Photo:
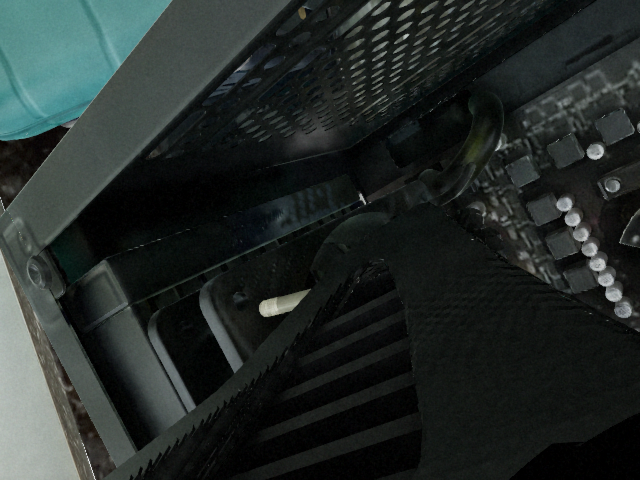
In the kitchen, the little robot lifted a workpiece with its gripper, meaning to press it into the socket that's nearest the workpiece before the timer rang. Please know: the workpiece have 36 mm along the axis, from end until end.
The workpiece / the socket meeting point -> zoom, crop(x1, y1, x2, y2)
crop(200, 260, 330, 390)
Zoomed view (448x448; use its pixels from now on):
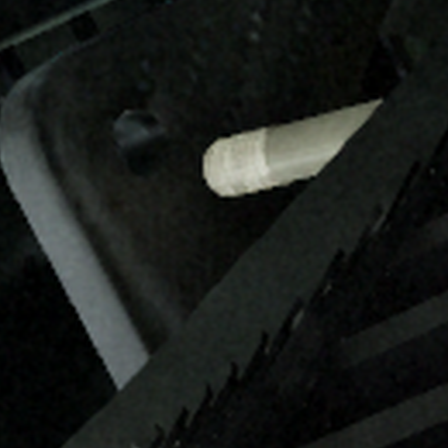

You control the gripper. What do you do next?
Swing the workpiece's rear end 6° up in the image and 13° away from the camera, pivoting on its leading end. Move the workpiece 3.6 mm up in the image and 2.5 mm toward the camera. Then slide it straight in.
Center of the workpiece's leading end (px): (223, 168)
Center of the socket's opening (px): (141, 143)
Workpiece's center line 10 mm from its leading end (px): (318, 145)
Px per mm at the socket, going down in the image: 16.5
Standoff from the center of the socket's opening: 2.8 mm
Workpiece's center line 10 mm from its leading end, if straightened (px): (336, 113)
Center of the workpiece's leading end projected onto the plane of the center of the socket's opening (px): (194, 182)
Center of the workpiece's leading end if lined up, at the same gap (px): (170, 128)
